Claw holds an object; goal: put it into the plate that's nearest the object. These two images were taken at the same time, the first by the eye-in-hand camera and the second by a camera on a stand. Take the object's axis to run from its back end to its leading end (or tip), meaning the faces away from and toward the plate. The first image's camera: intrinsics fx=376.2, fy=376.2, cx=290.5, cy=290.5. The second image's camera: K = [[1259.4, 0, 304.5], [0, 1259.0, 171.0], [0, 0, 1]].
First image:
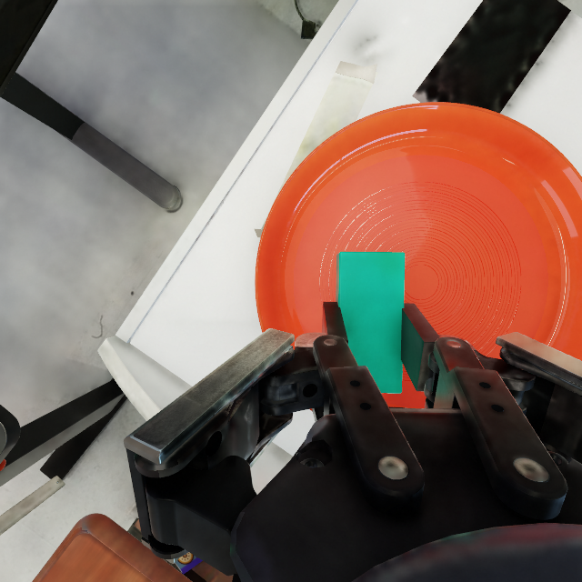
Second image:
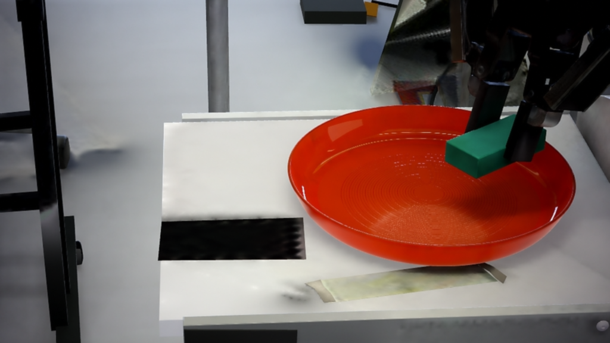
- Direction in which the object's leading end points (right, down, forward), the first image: [0.03, -0.02, 1.00]

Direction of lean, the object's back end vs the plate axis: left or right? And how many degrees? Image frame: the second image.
0.0 degrees
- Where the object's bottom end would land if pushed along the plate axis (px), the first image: [358, 315]
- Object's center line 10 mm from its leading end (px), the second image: [496, 141]

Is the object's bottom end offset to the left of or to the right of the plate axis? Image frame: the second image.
Right

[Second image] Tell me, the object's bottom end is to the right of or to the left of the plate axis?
Right
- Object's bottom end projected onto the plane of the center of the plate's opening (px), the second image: [491, 185]
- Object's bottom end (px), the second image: [494, 155]
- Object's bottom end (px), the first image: [365, 319]
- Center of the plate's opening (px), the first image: [429, 283]
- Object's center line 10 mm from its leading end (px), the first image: [369, 321]

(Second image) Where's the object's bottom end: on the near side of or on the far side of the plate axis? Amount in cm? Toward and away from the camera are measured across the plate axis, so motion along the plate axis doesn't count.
Near side, 1.23 cm
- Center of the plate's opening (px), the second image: [431, 171]
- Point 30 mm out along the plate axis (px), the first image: [453, 283]
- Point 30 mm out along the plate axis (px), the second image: [434, 129]
